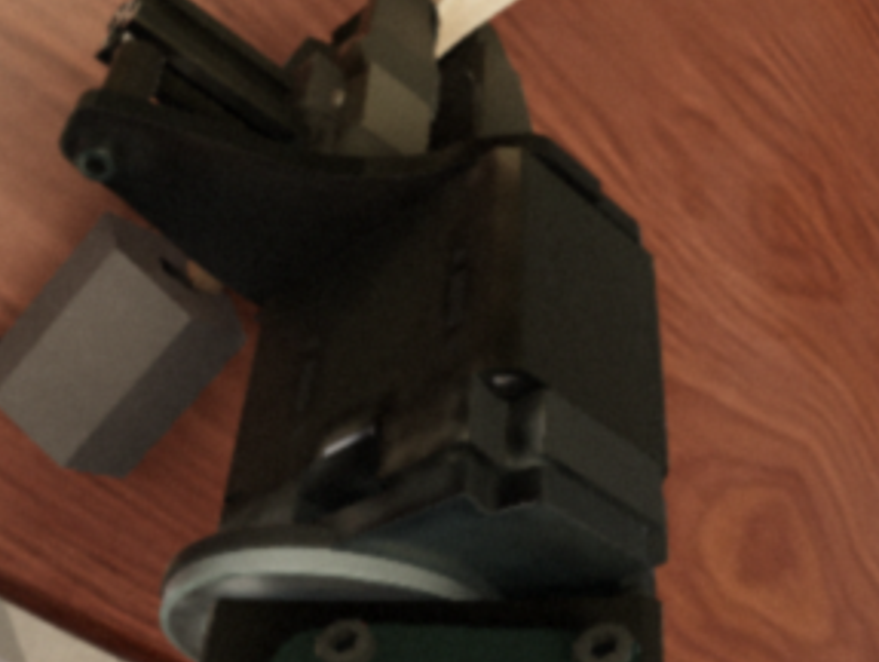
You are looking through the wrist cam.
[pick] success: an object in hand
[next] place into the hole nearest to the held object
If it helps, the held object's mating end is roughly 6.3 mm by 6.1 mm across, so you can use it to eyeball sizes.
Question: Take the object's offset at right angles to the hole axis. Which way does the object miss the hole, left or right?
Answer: right

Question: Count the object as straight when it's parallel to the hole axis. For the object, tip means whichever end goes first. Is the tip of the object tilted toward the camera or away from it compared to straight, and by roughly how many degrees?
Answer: Away from the camera, 16°

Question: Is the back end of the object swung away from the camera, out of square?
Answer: No
